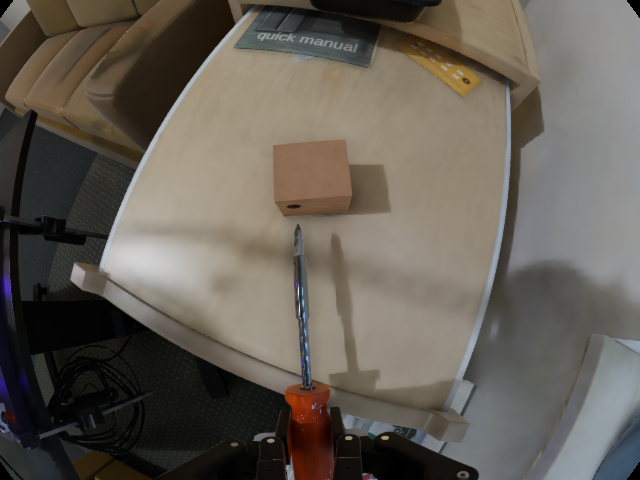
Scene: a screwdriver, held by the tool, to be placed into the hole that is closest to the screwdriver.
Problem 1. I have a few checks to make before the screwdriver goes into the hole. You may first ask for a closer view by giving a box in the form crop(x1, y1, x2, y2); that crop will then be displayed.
crop(260, 160, 360, 260)
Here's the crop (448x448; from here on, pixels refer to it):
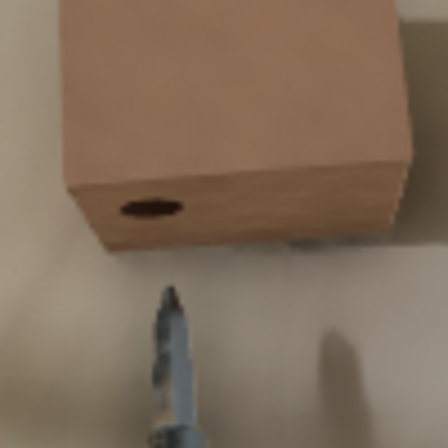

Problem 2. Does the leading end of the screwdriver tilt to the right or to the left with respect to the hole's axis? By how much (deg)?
right, 1°

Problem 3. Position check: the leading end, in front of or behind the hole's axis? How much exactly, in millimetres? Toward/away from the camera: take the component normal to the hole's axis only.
Hard to tell from this view: probably between 10.0 mm in front and 0.0 mm. A closer look or another angle would help.

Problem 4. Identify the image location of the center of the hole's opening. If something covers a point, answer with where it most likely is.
x=151, y=208

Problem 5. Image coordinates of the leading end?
x=169, y=286

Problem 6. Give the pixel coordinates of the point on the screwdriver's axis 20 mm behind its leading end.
x=176, y=420

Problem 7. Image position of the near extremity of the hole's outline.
x=150, y=199

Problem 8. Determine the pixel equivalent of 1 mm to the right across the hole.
6.5

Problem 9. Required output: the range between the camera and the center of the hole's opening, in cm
18.4 cm

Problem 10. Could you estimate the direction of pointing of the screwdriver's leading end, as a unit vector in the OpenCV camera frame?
[-0.06, -0.97, 0.25]

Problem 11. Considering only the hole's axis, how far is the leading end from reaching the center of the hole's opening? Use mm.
13.4 mm

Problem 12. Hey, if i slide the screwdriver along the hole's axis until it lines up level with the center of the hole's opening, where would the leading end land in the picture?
x=164, y=199
